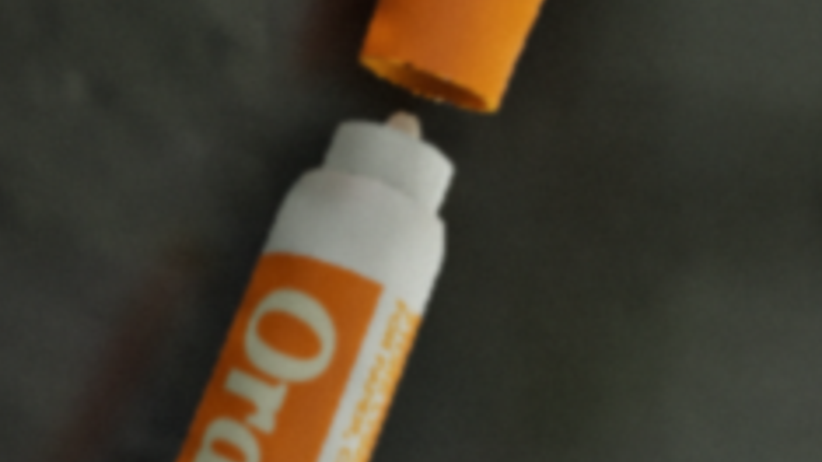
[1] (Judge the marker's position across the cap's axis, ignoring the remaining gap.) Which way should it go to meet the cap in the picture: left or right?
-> Right

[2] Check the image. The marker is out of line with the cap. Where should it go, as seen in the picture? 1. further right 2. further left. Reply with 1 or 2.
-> 1

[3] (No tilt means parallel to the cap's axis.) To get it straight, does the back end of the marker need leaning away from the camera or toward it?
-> Away from the camera
